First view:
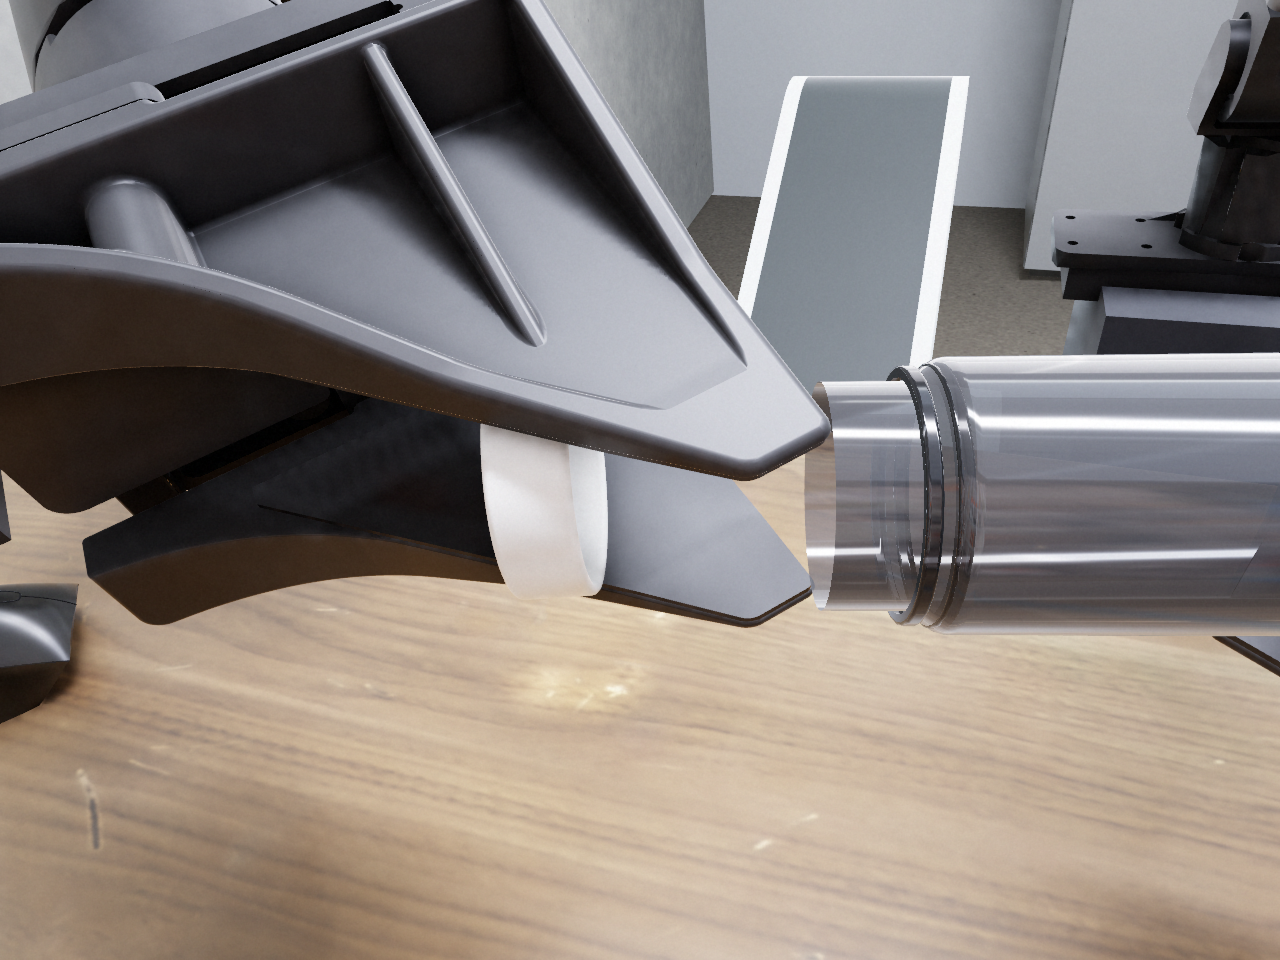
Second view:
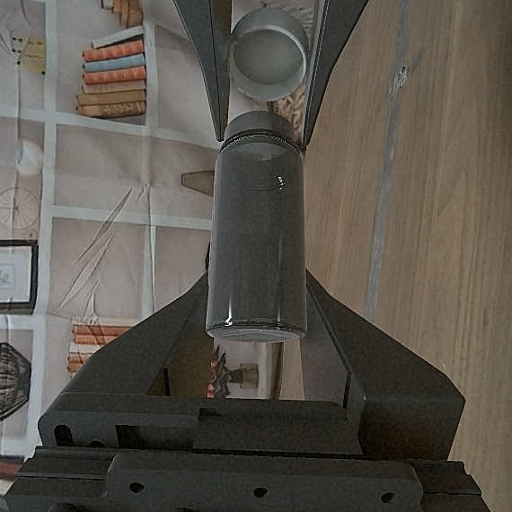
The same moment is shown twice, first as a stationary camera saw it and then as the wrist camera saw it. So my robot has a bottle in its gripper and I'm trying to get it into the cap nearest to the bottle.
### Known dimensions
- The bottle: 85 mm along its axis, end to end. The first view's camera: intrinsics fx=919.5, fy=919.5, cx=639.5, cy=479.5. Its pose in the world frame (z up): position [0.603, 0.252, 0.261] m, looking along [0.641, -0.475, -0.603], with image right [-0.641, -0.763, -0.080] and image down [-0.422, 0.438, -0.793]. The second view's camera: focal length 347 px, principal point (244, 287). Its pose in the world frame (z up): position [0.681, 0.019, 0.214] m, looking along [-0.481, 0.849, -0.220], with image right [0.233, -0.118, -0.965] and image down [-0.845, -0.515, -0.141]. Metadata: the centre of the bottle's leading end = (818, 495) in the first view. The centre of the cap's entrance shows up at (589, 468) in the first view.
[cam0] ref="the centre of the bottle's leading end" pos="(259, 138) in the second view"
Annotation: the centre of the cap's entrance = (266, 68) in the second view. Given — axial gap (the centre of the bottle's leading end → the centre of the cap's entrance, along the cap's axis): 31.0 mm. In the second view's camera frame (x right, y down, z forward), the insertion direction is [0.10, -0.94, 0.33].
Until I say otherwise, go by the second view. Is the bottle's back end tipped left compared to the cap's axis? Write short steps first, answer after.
Leading end at (259, 138)
50 mm back along its center line: (257, 245)
If it were straight, that would be at (248, 242)
The difference has a component of 9.7 px right
At about 2.6 px/mm, that's 9.7 / 2.6 = 3.7 mm
Its back end leans asin(3.7 / 50) = 4° that way, so its leading end points left
=> No
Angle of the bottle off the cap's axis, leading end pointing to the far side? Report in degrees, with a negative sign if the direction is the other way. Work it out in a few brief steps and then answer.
If it were straight, the bottle would be seen about 48° from end-on
It's seen about 50° from end-on
Its back end leans 50 - 48 = 2° to the far side, so its leading end points to the near side
=> -2
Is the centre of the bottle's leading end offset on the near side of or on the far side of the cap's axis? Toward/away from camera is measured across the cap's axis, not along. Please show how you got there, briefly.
The second view: leading end at (259, 138), cap at (266, 68)
The first view: leading end at (818, 495), cap at (589, 468)
Let g be the gap along the axis, d the offset away from the second view's camera, and s the offset to the right in the second view
s ≈ 0.3 mm
In the second view it looks 25.4 mm out along the axis: 0.62 g + 0.78 d = 25.4
In the first view it looks 29.9 mm out along the axis: 0.99 g - 0.1 d + 0.11 s = 29.9
Solving: g = 31.0 mm, d = 7.9 mm
=> Far side
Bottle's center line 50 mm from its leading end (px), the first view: (1207, 494)
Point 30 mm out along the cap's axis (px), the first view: (803, 451)
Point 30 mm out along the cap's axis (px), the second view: (260, 122)
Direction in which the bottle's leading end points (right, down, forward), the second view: [0.03, -0.96, 0.29]
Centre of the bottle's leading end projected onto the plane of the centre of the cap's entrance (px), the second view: (265, 83)
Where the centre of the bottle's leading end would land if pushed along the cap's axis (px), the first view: (587, 513)
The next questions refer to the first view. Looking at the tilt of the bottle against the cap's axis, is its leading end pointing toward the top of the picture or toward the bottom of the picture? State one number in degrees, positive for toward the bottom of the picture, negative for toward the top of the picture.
-4
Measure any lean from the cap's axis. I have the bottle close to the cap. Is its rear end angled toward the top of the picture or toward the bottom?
Bottom
